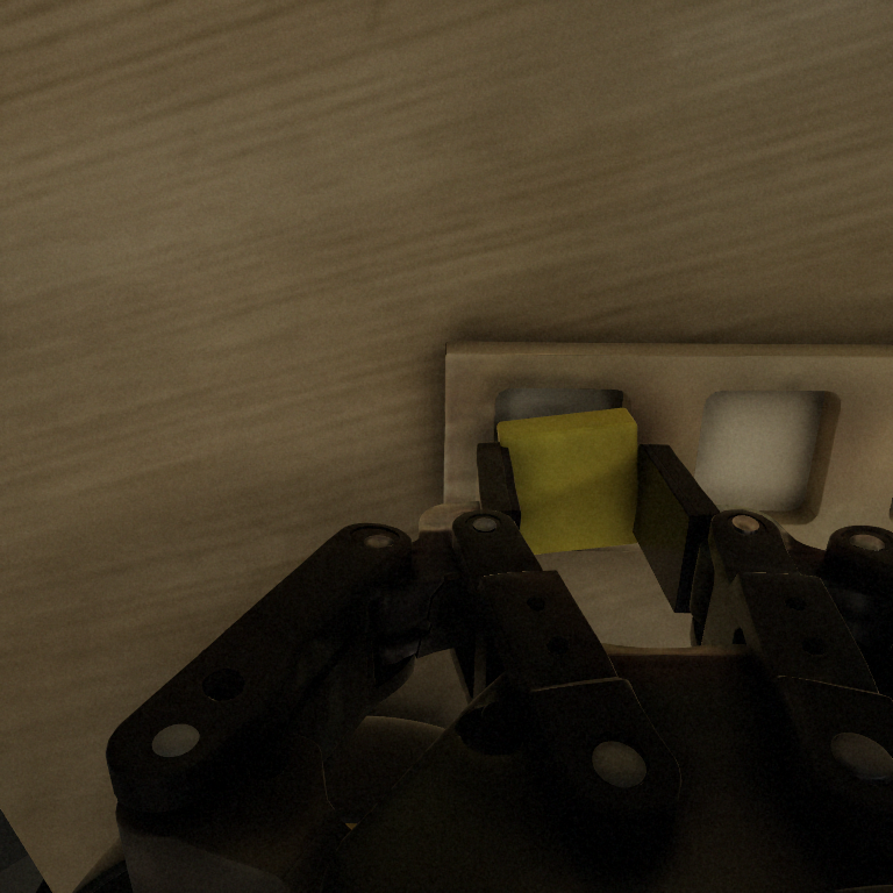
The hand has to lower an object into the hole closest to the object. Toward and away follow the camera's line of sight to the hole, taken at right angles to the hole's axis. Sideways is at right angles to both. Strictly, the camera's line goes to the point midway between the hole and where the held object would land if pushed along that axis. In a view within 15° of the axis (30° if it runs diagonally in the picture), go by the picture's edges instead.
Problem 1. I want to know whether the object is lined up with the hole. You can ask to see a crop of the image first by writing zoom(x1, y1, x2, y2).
zoom(420, 320, 670, 570)
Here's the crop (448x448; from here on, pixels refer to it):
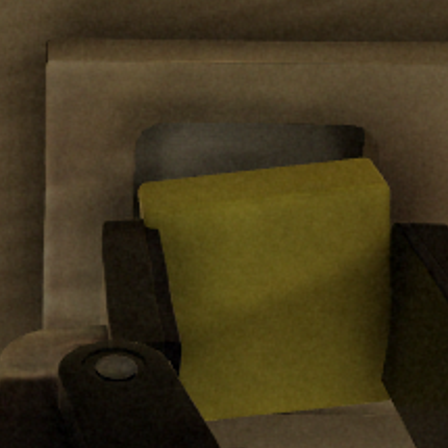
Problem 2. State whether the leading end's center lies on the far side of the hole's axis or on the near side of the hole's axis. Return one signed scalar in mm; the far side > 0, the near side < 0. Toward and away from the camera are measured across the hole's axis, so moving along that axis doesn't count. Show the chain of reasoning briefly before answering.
Leading end at (259, 275), hole at (249, 247)
Gap along the axis ≈ 9.4 mm
Pushed straight in, it lands at (250, 249)
Its miss has a component of 2.2 px to the far side
Scale that way ≈ 6.55 px/mm
Offset = 2.2 / 6.55 = 0.3 mm
Answer: 0.3
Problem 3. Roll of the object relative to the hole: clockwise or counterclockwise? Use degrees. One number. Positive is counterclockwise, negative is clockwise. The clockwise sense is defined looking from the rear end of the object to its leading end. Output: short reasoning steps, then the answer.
Across its leading end, its midline runs from (147, 287) to (373, 262)
Matched to the hole, that would run from (146, 274) to (372, 275)
So it's rolled about 7° counterclockwise
Answer: 7
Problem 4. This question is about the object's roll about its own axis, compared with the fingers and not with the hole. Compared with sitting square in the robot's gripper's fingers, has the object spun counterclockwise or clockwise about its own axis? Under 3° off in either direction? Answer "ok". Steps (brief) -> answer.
Across its leading end, its midline runs from (147, 287) to (373, 262)
Square in the fingers, that would run from (146, 275) to (372, 275)
So it's rolled about 7° counterclockwise
Answer: Counterclockwise
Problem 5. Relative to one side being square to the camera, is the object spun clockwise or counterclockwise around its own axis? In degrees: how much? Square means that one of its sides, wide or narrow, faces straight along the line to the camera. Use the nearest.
16° clockwise
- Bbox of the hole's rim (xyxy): [126, 121, 382, 365]
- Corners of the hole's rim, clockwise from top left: (135, 121), (382, 125), (356, 365), (126, 361)
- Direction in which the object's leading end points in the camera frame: [-0.02, -0.39, 0.92]
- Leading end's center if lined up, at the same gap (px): (259, 272)
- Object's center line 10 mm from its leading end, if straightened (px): (270, 305)
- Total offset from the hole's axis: 0.3 mm
